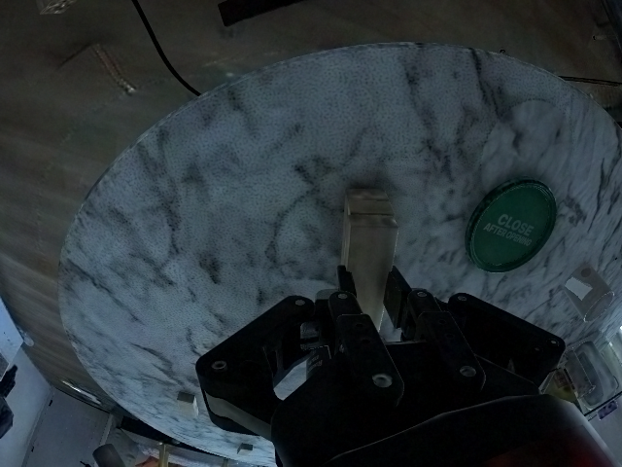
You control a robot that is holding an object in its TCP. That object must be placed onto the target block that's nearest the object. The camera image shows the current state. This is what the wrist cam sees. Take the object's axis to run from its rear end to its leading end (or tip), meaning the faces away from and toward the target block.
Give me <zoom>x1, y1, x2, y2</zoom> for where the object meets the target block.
<zoom>300, 180, 460, 340</zoom>
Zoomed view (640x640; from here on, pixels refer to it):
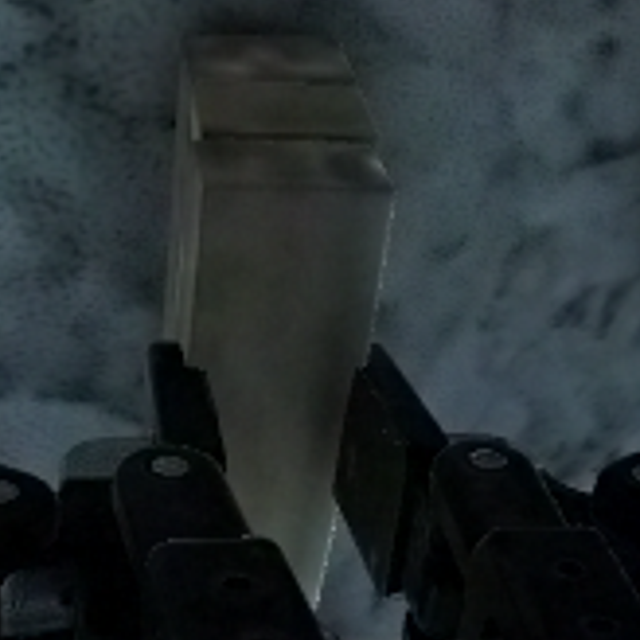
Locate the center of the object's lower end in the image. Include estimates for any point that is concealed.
x=254, y=372
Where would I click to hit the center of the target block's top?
x=264, y=346
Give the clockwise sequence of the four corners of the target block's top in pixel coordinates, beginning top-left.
x=198, y=131, x=384, y=132, x=311, y=508, x=165, y=512
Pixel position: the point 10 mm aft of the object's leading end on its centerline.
x=264, y=411
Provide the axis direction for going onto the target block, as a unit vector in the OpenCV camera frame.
[0.00, -0.57, 0.82]
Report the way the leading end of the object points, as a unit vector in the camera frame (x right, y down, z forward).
[0.01, -0.45, 0.89]
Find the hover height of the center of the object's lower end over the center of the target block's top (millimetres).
5
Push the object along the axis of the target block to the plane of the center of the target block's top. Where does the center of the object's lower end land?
x=250, y=349
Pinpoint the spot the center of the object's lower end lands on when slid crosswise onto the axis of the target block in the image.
x=269, y=369
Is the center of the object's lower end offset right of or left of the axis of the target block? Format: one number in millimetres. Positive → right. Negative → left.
-2
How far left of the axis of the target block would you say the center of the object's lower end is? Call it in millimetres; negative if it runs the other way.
2
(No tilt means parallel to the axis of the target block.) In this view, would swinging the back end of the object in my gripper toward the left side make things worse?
No
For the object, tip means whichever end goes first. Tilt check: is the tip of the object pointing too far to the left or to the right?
left
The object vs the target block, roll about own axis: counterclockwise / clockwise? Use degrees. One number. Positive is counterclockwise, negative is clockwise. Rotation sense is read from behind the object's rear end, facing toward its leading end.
-1
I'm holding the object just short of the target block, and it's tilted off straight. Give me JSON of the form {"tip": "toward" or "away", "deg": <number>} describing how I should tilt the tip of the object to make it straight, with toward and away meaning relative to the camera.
{"tip": "toward", "deg": 8}
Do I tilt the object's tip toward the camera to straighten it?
Yes.
